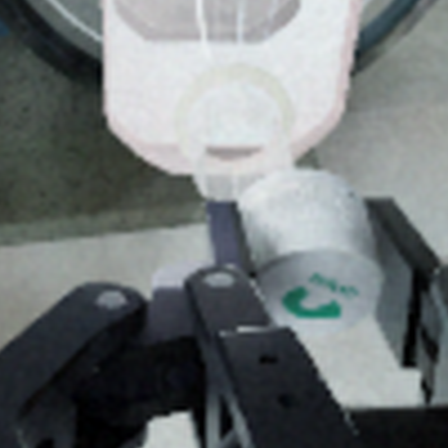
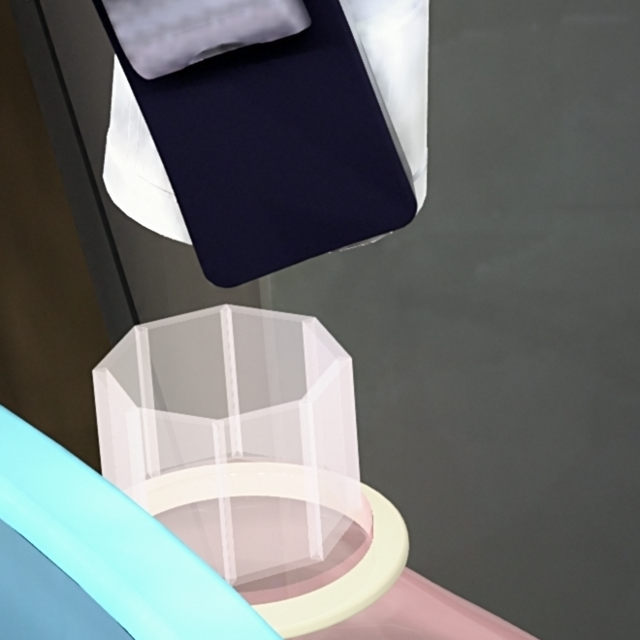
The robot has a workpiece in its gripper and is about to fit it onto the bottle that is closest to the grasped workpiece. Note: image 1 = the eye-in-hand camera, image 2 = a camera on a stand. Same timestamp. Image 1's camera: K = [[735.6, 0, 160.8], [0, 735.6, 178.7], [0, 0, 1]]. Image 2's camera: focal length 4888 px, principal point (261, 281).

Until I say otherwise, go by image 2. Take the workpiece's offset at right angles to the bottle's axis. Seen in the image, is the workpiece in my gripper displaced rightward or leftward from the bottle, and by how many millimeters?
Rightward, 5.6 mm
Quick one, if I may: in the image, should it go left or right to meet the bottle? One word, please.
left
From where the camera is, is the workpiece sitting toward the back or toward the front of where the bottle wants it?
back
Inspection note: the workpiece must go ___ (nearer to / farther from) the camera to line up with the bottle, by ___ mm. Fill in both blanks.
Nearer to, 11.3 mm
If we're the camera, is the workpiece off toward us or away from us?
away from us
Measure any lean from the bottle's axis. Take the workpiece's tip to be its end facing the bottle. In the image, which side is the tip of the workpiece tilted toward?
Left
